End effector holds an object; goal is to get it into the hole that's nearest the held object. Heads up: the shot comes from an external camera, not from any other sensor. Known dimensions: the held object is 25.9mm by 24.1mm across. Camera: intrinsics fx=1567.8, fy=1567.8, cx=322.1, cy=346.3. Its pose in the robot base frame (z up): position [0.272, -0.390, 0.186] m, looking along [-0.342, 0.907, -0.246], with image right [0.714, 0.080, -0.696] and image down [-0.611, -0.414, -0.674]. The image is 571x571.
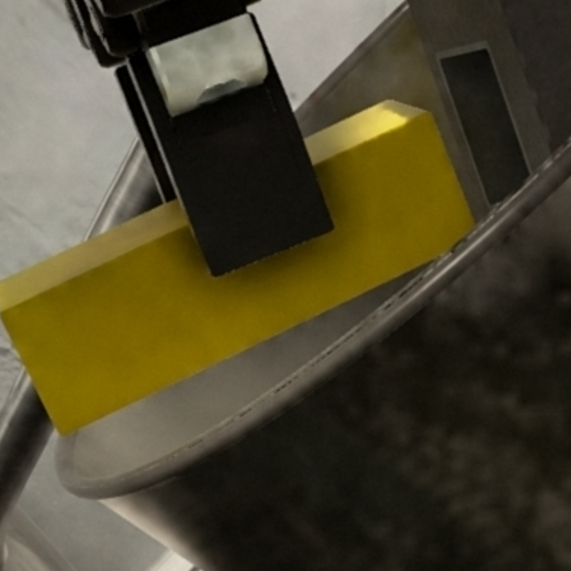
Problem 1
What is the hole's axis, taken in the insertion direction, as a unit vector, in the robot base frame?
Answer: [0.84, 0.35, -0.42]
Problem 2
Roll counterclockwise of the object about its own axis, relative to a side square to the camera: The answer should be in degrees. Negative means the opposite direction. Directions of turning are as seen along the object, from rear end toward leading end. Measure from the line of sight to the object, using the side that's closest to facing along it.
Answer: -14
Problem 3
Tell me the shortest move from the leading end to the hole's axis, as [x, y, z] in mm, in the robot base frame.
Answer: [4.1, -6.5, 2.8]
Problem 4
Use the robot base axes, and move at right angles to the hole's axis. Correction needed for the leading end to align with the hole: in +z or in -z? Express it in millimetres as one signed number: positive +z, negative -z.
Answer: 2.8
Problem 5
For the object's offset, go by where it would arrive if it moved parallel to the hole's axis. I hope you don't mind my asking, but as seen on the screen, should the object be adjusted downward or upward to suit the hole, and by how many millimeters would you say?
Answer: Upward, 2.1 mm
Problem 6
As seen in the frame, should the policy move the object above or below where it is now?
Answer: Above
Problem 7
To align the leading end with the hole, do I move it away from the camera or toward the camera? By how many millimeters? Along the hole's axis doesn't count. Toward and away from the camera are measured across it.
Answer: Toward, 7.9 mm
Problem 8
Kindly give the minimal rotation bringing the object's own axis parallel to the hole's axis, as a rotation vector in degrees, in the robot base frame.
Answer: [-1, 4, 0]
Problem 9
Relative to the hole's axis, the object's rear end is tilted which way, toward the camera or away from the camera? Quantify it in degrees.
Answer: Away, 1°
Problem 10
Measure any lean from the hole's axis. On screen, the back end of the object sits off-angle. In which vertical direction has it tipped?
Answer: Down
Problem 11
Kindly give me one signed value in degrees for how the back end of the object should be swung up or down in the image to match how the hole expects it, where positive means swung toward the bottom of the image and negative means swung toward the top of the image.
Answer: -4°
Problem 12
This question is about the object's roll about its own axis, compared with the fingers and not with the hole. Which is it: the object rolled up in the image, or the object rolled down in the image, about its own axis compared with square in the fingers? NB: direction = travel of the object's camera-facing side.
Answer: Down
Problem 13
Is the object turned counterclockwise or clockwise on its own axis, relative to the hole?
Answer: Clockwise
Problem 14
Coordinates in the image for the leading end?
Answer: (434, 165)
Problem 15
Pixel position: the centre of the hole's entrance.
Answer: (488, 131)
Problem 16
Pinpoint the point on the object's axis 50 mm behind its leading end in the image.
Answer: (183, 284)
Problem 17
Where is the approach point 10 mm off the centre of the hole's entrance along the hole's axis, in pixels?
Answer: (436, 152)
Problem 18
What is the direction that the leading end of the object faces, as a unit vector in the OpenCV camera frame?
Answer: [0.89, -0.43, 0.11]
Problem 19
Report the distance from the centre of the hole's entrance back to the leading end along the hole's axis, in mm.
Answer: 9.3 mm
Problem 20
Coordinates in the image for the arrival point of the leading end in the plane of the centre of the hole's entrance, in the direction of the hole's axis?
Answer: (481, 147)
